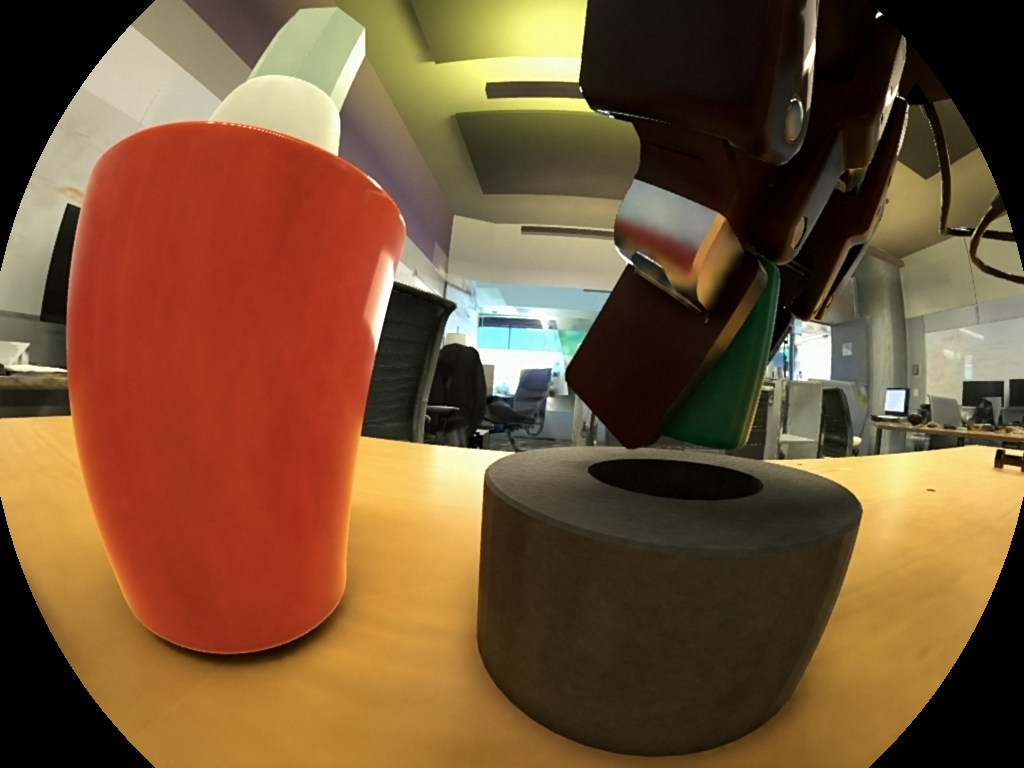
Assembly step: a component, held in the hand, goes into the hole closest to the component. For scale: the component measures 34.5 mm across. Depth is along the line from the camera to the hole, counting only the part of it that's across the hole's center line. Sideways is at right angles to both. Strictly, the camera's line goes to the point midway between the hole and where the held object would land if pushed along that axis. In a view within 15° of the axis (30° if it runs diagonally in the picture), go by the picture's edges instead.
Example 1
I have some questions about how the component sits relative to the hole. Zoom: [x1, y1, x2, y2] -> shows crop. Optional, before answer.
[540, 270, 840, 570]
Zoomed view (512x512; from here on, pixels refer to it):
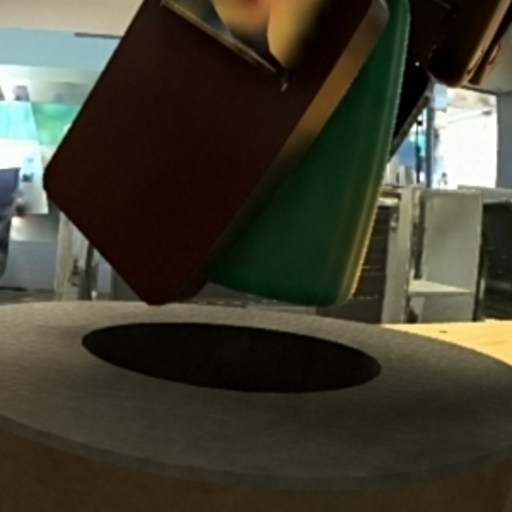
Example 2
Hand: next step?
Swing the component's upper end 12.1 degrees left and 4.8 degrees away from the camera, pivoting on its leading end. Move the component 2.1 mm right and 6.1 mm toward the camera. Then guide it straight in.
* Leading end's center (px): (224, 265)
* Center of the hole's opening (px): (232, 350)
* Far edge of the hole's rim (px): (233, 324)
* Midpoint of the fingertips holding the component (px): (188, 244)
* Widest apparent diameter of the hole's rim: 301 px
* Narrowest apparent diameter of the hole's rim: 66 px
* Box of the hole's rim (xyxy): [81, 321, 382, 393]
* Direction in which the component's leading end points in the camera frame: [-0.22, 0.96, 0.15]
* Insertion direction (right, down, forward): [-0.07, 1.00, -0.01]
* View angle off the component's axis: 81.2 degrees
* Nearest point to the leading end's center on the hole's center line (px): (240, 269)
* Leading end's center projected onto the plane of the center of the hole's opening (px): (216, 339)
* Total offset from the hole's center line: 6.4 mm
